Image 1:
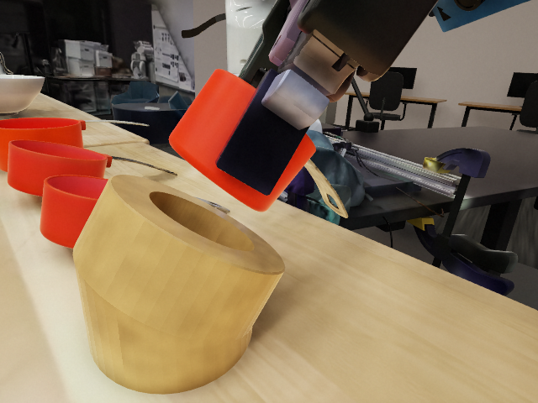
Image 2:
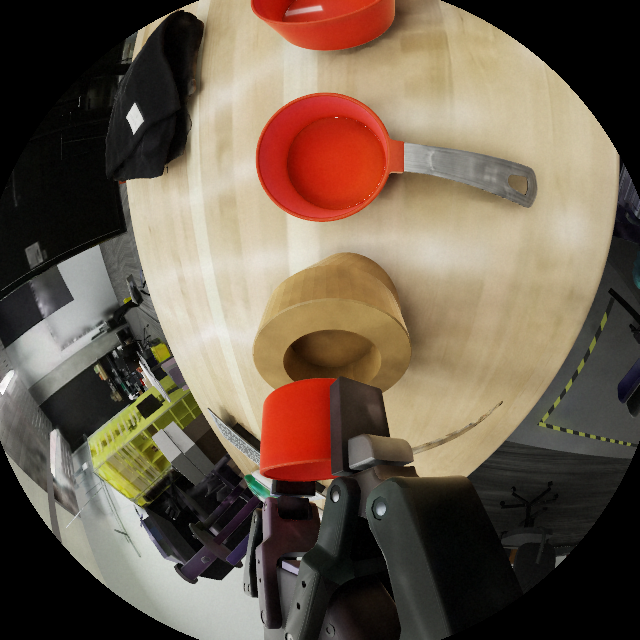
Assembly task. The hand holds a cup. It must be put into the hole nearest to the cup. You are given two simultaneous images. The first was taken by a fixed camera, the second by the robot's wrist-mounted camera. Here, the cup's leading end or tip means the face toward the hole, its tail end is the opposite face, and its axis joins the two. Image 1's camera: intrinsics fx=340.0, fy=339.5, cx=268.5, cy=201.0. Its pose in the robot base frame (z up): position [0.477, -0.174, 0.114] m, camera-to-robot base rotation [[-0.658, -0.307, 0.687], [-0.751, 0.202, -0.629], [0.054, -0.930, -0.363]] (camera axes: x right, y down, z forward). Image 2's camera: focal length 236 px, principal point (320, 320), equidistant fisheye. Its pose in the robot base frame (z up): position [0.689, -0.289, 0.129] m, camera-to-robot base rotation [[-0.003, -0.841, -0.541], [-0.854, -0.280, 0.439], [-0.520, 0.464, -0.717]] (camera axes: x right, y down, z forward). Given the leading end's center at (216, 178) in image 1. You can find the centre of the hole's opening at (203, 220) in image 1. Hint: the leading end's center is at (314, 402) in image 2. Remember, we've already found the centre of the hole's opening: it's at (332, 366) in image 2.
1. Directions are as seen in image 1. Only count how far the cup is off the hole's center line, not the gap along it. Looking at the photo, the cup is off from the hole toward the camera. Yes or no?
Yes
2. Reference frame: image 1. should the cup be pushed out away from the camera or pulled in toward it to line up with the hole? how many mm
pushed out away from the camera, 9 mm
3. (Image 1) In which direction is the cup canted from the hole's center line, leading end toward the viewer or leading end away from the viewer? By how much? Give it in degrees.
Toward, 1°
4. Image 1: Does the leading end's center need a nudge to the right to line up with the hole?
Yes
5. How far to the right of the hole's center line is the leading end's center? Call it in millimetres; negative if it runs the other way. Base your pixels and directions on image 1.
-4
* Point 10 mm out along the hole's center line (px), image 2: (332, 381)
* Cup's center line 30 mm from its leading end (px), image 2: (321, 461)
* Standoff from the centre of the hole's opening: 20 mm
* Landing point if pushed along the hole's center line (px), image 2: (316, 371)
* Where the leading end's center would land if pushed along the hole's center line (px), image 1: (193, 219)
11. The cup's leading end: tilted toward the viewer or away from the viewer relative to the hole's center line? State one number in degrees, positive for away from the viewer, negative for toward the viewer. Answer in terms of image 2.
-4
